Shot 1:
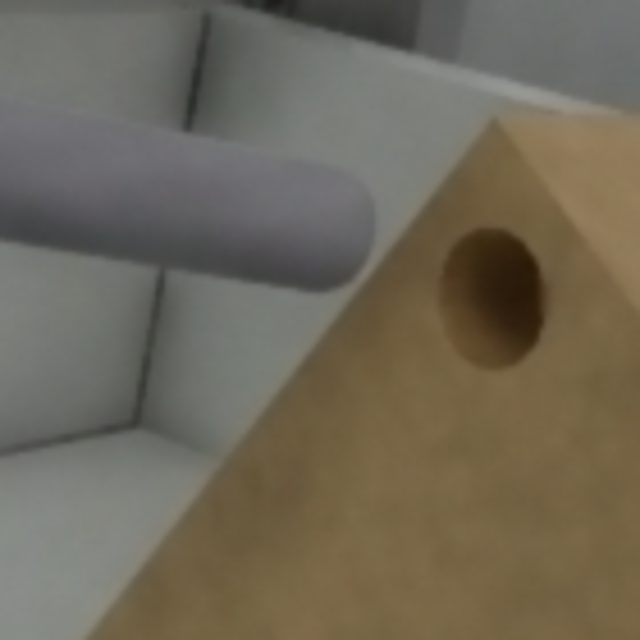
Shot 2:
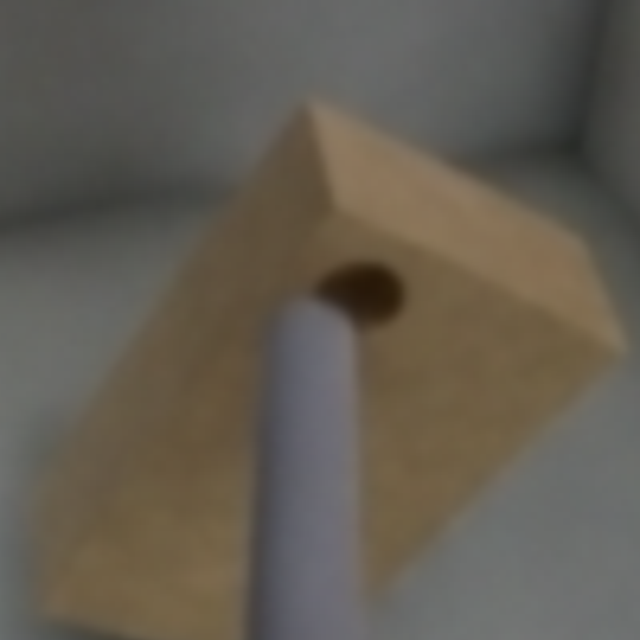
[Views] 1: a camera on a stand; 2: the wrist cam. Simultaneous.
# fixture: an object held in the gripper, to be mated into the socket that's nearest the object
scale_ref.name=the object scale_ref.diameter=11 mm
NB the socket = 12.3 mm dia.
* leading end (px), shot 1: [342, 232]
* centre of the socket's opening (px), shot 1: [490, 299]
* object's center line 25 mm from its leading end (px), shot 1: [105, 188]
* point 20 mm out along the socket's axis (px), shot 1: [327, 308]
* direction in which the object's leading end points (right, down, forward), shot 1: [0.80, 0.15, 0.58]
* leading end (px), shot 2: [308, 328]
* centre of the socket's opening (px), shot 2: [359, 298]
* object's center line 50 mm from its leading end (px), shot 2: [303, 578]
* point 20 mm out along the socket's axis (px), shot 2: [381, 391]
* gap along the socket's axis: 11 mm
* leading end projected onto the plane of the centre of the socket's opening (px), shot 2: [298, 278]
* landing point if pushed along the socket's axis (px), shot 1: [432, 229]
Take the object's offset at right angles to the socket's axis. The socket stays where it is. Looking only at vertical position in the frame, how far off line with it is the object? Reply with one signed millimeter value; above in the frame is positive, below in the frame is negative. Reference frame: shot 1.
+6 mm
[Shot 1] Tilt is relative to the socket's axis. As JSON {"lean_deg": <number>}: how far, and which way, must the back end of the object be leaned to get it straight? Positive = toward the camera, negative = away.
{"lean_deg": 4.7}
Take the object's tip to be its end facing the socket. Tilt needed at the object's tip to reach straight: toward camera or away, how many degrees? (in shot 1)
Away, 4.7°
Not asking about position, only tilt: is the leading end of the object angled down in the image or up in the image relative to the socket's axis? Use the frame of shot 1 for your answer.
down
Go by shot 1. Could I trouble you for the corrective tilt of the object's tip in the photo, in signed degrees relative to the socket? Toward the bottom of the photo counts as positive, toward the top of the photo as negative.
-9.6°
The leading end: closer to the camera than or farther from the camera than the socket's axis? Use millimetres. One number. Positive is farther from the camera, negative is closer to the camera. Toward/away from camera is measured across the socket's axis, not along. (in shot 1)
+6
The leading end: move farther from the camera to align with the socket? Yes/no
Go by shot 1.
no
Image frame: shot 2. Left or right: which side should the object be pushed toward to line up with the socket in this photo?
right
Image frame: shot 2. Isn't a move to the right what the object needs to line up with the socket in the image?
Yes
